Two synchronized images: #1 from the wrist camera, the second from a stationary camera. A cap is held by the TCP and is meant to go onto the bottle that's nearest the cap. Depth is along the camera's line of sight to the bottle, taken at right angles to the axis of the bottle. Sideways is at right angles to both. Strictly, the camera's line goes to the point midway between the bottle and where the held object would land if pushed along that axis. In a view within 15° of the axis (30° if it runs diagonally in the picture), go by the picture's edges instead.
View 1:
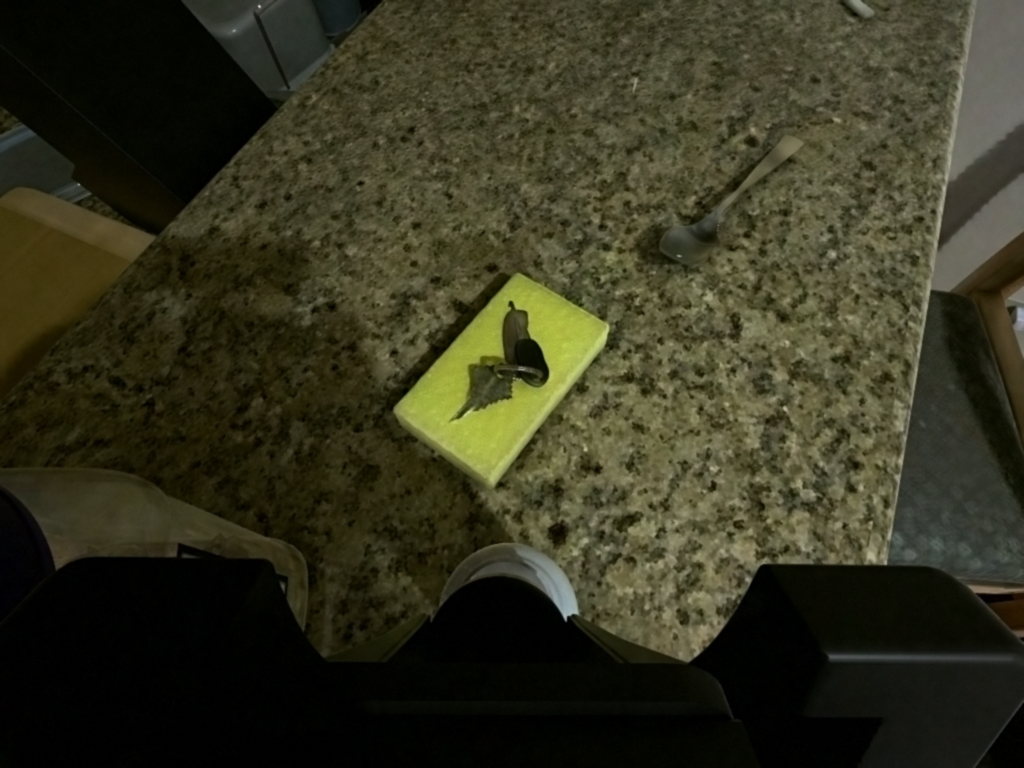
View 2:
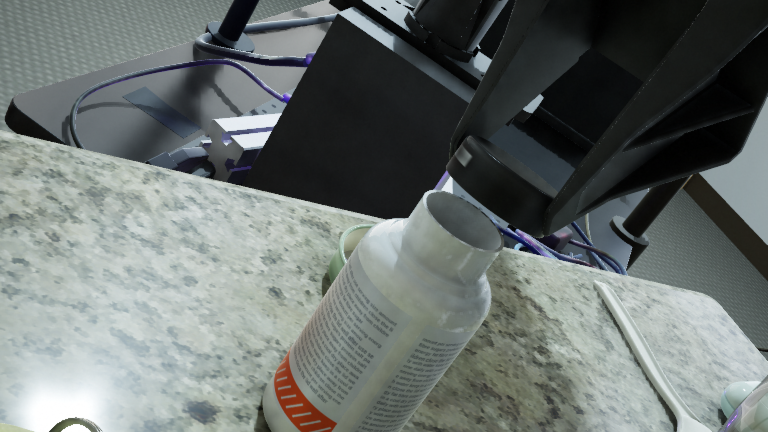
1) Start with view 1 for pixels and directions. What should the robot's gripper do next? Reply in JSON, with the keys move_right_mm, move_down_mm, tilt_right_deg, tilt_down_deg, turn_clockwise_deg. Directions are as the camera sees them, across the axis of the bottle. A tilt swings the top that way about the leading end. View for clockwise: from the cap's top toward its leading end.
{"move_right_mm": 1.2, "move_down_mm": -9.9, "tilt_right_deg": -3, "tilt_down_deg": -13, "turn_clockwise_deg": 0}
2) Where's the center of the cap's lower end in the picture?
[498, 644]
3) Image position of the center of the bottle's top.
[504, 610]
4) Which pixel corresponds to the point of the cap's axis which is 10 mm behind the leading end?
[498, 652]
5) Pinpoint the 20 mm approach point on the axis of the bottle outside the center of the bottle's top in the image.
[500, 605]
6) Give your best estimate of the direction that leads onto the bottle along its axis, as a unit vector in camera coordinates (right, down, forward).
[0.04, 0.45, 0.89]
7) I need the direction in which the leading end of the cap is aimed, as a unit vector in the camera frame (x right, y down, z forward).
[-0.02, 0.24, 0.97]
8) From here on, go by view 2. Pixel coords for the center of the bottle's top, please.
[464, 220]
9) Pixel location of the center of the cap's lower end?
[493, 202]
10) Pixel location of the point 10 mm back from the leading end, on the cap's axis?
[511, 178]
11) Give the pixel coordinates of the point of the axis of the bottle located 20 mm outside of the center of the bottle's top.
[496, 174]
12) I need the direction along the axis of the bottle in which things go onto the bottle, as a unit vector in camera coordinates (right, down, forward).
[-0.49, 0.75, 0.44]
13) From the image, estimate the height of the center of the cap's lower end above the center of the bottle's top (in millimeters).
8.0 mm
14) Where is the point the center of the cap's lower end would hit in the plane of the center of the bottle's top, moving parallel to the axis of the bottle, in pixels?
[481, 219]
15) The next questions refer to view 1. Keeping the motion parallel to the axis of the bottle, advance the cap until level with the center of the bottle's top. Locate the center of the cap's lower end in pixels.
[500, 645]
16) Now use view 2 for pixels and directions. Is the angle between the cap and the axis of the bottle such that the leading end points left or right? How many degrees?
left, 1°
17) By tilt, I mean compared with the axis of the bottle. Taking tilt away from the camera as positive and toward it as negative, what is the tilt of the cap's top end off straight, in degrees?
+13°
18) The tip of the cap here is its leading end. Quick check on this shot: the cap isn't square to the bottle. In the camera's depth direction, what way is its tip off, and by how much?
Toward the camera, 13°
